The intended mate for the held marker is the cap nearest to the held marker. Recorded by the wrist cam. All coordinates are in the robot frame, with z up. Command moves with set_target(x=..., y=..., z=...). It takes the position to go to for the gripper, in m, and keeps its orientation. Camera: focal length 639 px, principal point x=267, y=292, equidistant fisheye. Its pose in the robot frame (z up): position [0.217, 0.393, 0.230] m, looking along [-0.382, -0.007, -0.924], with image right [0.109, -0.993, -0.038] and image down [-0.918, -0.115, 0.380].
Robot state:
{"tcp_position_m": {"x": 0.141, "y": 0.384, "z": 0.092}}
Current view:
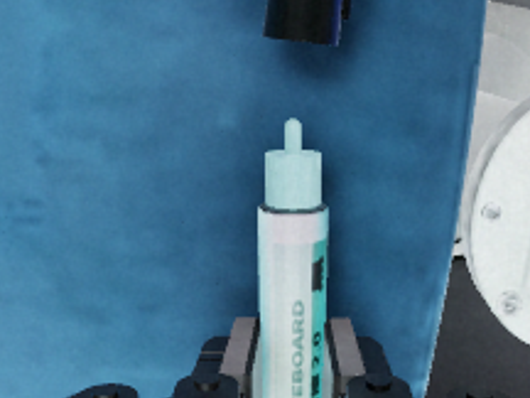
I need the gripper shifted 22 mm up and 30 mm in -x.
set_target(x=0.111, y=0.384, z=0.114)
